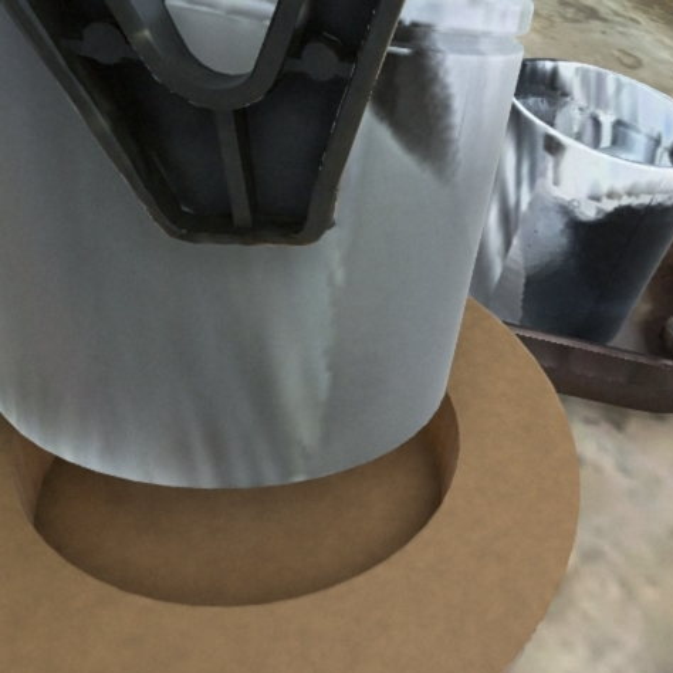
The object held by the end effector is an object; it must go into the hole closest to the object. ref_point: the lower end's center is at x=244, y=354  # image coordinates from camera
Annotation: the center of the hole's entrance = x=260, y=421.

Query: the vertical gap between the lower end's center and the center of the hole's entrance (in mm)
8
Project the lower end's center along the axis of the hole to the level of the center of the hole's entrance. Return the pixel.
x=244, y=394
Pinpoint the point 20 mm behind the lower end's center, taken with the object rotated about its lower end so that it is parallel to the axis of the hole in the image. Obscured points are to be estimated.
x=245, y=244
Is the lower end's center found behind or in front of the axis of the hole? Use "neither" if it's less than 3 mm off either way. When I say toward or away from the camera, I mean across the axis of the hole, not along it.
behind
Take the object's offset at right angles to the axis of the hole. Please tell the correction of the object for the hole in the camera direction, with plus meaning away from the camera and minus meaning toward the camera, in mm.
-6 mm
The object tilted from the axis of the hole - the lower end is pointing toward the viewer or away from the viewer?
toward
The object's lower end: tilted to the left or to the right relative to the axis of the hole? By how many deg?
1 degree left
